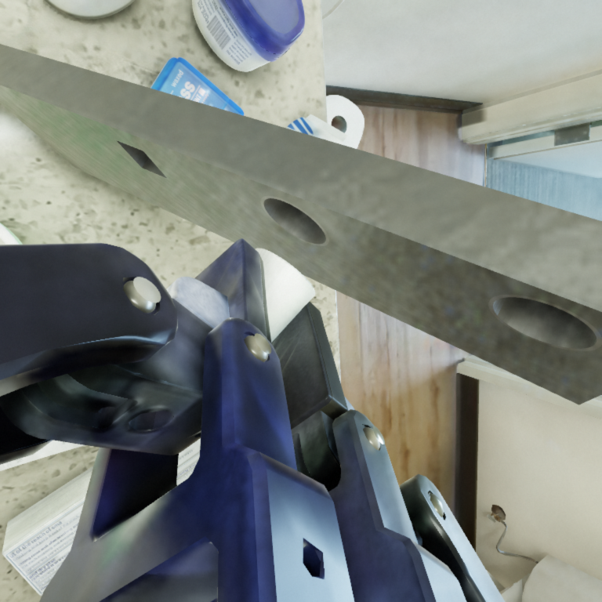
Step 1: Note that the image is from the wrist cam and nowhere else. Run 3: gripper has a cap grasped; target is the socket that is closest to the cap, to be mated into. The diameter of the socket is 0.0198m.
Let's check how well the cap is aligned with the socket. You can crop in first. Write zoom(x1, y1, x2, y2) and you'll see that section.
zoom(200, 60, 420, 280)
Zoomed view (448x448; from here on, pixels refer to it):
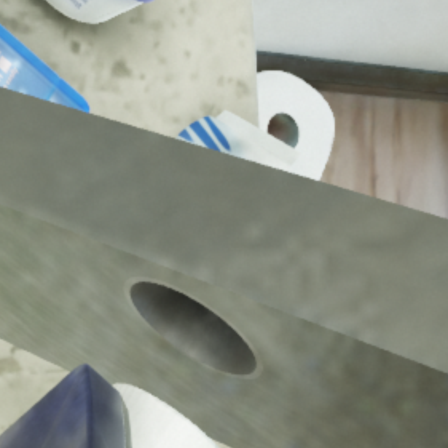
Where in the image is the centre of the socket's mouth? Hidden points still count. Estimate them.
(192, 330)
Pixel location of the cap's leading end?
(175, 430)
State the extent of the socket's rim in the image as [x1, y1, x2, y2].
[130, 281, 256, 374]
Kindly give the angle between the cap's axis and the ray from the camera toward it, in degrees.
78
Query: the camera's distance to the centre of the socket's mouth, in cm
11.5 cm
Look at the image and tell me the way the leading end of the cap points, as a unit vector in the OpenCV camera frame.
[0.59, -0.79, 0.18]
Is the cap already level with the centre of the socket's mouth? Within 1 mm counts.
No
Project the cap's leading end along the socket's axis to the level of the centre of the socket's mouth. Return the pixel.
(233, 339)
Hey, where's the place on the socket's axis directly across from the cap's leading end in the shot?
(136, 417)
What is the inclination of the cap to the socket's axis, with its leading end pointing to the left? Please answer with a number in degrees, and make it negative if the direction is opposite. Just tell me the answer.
-5
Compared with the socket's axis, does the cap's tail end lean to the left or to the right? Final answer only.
Left
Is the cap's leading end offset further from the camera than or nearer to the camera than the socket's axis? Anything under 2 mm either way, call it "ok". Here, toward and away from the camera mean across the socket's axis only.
Nearer
